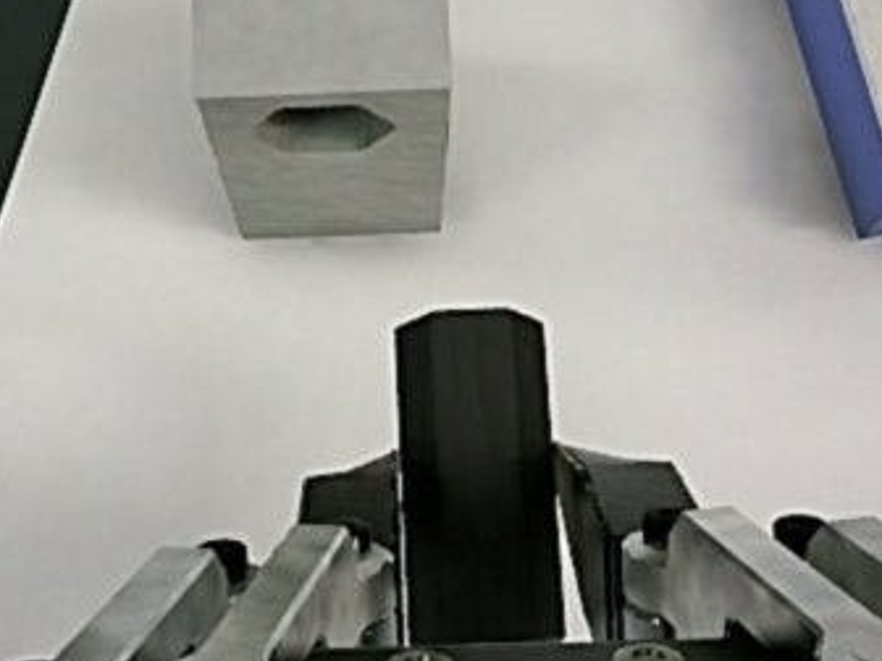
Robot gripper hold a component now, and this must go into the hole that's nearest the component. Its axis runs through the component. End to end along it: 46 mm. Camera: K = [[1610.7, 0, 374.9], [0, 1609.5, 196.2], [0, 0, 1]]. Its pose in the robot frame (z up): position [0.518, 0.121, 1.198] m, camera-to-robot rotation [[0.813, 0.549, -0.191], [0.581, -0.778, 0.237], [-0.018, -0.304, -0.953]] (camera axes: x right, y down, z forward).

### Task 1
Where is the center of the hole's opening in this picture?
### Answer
[322, 130]
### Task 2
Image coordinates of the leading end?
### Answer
[468, 322]
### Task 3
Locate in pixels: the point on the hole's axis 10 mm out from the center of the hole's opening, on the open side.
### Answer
[324, 189]
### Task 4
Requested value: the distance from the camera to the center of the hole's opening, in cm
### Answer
25.9 cm
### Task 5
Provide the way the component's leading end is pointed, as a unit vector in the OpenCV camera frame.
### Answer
[-0.04, -0.96, 0.29]
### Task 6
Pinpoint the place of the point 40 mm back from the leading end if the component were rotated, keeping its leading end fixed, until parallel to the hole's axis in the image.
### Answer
[484, 600]
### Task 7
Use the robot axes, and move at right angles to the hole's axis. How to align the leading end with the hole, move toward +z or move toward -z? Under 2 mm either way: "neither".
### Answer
-z
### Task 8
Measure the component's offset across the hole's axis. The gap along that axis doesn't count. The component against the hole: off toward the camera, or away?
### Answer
toward the camera
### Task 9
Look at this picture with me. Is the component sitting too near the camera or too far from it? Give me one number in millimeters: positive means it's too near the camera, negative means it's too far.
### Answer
+10 mm
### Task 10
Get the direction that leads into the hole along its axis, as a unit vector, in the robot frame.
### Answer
[-0.61, 0.79, 0.00]
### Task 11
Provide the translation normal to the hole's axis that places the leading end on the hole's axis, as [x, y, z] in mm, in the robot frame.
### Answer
[-16.7, -12.9, -10.1]
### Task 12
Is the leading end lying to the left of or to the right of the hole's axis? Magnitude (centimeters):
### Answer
right, 2.1 cm
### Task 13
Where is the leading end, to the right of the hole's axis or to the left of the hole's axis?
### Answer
right
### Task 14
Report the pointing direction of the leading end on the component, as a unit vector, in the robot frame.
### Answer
[-0.61, 0.79, 0.01]
